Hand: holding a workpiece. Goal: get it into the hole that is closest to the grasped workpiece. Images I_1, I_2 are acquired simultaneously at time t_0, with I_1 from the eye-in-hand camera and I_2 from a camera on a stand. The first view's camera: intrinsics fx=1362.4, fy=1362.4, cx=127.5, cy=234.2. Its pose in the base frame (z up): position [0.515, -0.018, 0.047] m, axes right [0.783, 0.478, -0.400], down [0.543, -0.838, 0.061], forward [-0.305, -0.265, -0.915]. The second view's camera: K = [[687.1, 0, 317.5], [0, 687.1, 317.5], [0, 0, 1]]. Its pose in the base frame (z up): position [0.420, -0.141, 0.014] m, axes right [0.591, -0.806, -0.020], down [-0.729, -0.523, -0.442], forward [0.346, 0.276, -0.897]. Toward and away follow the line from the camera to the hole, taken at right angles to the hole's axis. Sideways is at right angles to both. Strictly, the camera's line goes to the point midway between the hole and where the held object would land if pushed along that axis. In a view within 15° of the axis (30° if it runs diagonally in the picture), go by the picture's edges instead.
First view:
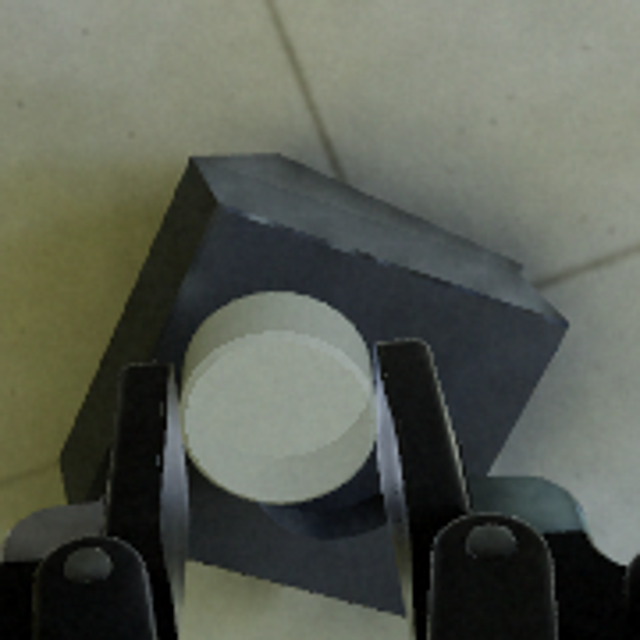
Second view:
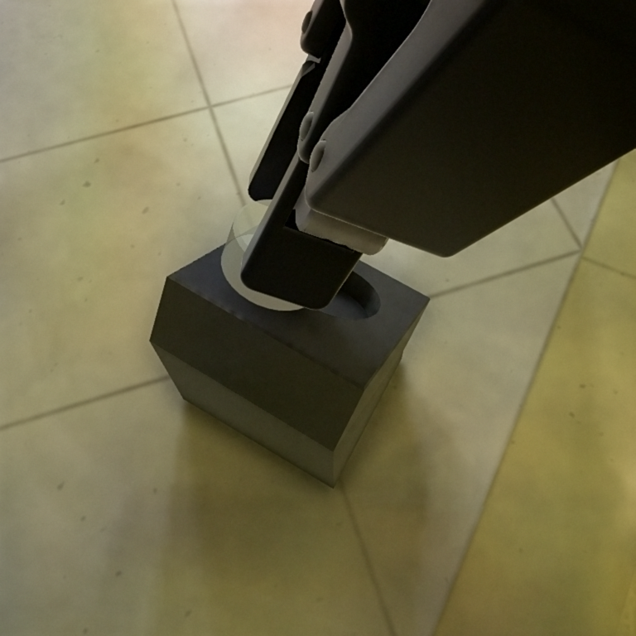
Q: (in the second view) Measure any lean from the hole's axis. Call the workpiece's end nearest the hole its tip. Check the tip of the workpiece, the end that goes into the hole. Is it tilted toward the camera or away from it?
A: Away from it

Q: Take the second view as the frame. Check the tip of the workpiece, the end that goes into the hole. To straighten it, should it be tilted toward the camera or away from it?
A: Toward the camera

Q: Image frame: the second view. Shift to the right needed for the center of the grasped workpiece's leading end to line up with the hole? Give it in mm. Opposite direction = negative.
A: 16.3

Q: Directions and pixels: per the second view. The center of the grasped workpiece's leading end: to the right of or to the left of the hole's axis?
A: Left

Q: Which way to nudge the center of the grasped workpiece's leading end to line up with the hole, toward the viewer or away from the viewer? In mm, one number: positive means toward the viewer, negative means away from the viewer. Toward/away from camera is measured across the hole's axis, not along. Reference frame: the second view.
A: -15.1

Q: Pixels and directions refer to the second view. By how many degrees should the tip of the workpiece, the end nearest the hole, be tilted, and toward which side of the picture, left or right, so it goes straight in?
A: 2.8° to the right

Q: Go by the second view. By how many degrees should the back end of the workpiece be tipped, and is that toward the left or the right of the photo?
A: 2.8°, toward the left.
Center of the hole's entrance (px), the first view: (344, 456)
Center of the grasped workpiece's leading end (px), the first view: (276, 376)
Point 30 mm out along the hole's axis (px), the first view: (409, 574)
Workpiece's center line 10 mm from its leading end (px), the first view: (277, 412)
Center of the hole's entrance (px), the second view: (331, 286)
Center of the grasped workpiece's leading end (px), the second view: (272, 270)
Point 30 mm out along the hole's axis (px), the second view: (371, 192)
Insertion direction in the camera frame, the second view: [-0.34, 0.79, 0.52]
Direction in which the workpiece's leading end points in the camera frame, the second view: [-0.33, 0.64, 0.69]
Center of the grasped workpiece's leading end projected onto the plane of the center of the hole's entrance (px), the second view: (265, 289)
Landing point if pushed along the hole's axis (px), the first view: (266, 357)
